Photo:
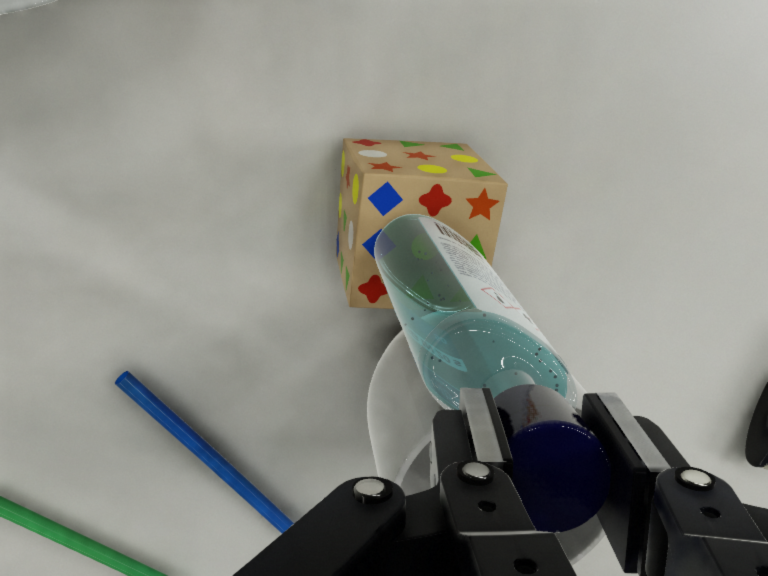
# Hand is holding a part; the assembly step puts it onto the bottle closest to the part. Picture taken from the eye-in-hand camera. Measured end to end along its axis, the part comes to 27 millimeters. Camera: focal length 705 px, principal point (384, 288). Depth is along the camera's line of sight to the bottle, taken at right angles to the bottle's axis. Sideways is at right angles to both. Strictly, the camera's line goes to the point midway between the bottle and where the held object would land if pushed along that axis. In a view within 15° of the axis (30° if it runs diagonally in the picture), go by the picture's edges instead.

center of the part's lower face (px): (527, 431)
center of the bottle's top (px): (508, 394)
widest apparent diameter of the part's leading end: 100 px
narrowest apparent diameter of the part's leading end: 94 px
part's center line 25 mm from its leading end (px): (551, 476)

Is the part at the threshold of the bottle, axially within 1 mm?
no
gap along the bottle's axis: 16.1 mm
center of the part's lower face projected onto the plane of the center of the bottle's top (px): (506, 394)

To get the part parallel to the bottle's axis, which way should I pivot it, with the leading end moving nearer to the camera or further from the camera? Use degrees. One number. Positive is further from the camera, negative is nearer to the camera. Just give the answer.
-18.1

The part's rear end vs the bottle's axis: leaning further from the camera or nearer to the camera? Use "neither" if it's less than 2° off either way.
nearer
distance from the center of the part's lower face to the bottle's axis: 0.4 mm
